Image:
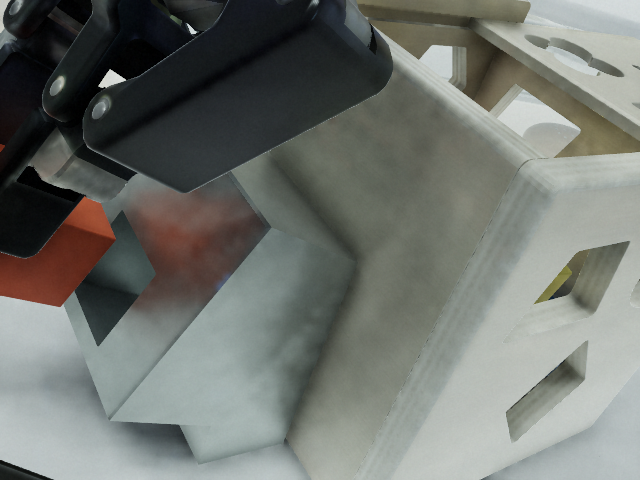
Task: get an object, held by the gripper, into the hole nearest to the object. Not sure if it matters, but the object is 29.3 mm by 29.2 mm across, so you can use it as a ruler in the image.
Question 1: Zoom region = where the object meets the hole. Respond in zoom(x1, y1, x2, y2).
zoom(0, 90, 300, 390)
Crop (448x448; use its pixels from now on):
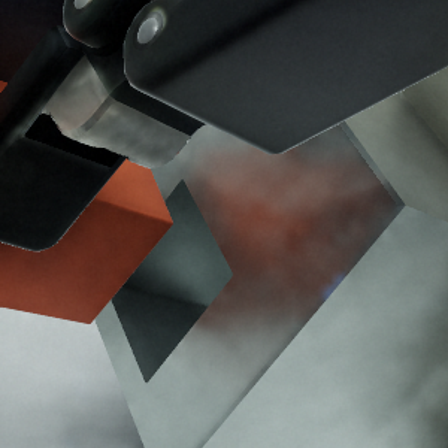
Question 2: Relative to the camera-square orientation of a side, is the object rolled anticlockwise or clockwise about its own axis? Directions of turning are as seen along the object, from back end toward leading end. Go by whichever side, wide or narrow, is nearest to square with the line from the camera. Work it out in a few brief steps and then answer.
Across its leading end, its midline runs from (73, 274) to (154, 174)
Square to the camera, that would run from (90, 295) to (135, 157)
So it's rolled about 35° clockwise
Answer: clockwise
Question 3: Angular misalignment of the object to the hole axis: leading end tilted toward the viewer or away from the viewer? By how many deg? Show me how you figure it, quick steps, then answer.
If it were straight, the object would be seen about 59° from end-on
It's seen about 59° from end-on
Its back end leans 59 - 59 = 0°
Answer: 0°
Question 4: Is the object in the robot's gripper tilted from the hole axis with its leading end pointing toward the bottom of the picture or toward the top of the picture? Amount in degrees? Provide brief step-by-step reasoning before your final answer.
Leading end at (113, 225)
10 mm back along its center line: (69, 212)
If it were straight, that would be at (68, 213)
The difference has a component of 0.3 px toward the top of the picture
At about 5.16 px/mm, that's 0.3 / 5.16 = 0.1 mm
Its back end leans asin(0.1 / 10) = 1° that way, so its leading end points toward the bottom of the picture
Answer: 1° down
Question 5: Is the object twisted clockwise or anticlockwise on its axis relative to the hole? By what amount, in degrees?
3° clockwise
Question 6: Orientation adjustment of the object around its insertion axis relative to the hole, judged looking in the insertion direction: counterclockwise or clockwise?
counterclockwise
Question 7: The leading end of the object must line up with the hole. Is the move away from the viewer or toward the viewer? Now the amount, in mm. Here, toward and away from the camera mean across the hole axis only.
10.3 mm toward
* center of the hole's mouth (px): (164, 278)
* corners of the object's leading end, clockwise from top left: (135, 129), (175, 224), (90, 326), (58, 227)
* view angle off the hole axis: 55°
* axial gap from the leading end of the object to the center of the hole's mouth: 8.1 mm
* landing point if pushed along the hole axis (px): (147, 235)
